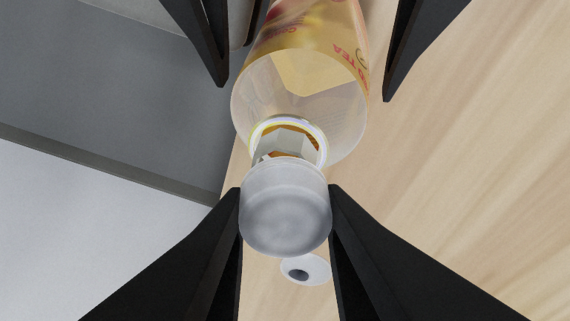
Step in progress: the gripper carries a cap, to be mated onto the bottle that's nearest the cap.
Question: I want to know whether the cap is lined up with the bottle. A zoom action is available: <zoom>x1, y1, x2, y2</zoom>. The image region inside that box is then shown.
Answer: <zoom>190, 110, 340, 260</zoom>
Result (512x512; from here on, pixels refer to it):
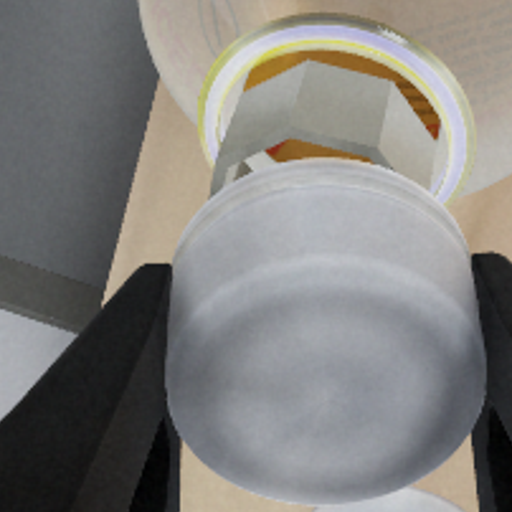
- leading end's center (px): (321, 287)
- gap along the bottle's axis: 9.5 mm

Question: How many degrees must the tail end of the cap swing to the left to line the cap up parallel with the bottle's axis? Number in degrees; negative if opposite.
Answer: 10

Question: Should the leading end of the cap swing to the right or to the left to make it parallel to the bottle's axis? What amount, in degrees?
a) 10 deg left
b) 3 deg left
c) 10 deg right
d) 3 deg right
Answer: c
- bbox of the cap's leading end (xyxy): [169, 157, 472, 401]

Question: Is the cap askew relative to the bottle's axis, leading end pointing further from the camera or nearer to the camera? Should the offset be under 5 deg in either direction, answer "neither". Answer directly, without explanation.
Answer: further

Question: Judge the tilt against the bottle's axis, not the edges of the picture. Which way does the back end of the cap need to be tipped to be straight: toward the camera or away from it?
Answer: The back end needs to be tipped away from the camera.
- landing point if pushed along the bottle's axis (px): (336, 226)
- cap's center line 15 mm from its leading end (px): (326, 390)
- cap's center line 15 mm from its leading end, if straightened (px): (294, 401)

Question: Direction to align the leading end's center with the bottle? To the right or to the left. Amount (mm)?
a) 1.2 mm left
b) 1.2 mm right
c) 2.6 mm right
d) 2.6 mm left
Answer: d

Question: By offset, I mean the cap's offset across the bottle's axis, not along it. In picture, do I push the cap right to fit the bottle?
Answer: No
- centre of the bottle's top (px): (312, 220)
